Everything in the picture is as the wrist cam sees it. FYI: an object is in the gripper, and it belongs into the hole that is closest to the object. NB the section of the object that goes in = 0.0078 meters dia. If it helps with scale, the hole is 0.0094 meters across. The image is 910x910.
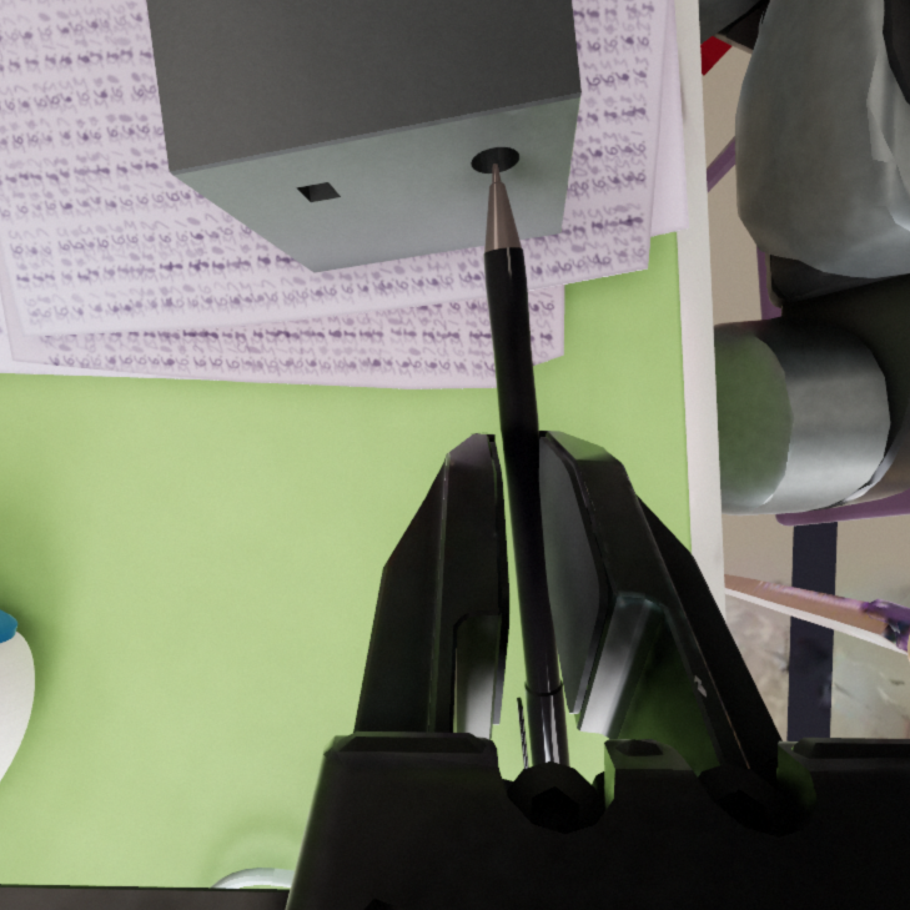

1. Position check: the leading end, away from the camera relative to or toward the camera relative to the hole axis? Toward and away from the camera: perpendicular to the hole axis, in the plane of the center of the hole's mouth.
toward
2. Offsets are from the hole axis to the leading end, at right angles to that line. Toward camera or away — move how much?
2.3 mm away from the camera.
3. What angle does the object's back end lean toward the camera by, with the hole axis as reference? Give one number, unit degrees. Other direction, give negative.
-7.8
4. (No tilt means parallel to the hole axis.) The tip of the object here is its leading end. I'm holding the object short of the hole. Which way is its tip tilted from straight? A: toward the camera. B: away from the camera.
A
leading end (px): [494, 163]
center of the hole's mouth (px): [495, 160]
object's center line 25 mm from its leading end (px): [507, 300]
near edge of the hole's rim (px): [493, 147]
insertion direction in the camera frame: [-0.11, -0.99, -0.04]
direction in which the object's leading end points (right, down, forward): [-0.11, -0.98, -0.17]
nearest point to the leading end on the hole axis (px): [496, 169]
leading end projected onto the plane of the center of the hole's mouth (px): [494, 154]
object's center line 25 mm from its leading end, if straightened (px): [509, 296]
